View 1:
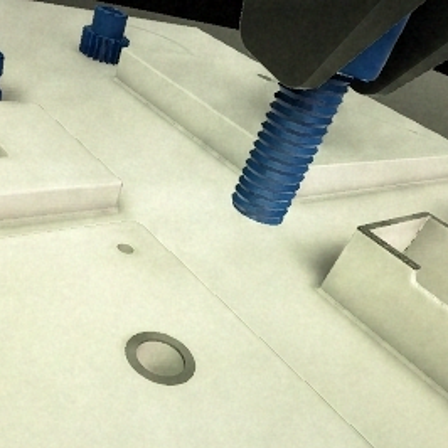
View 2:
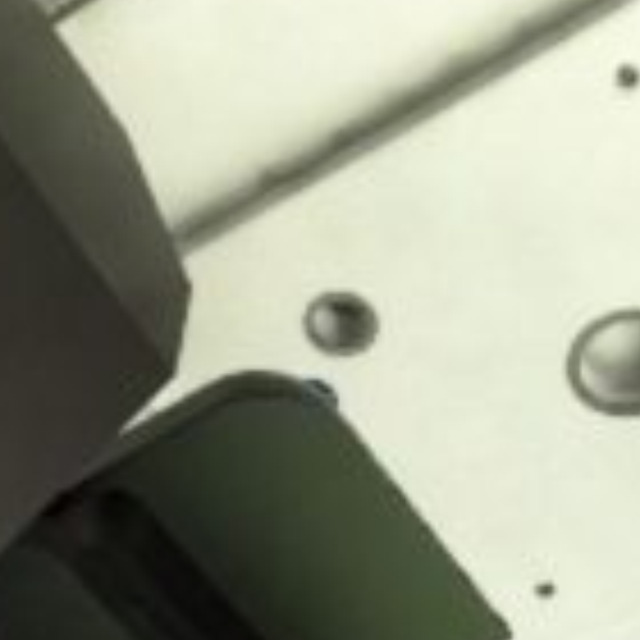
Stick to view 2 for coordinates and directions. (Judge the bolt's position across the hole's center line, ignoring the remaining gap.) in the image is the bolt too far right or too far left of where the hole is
too far left
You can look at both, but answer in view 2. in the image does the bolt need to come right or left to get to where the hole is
right
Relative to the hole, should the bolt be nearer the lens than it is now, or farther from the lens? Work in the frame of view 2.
Farther
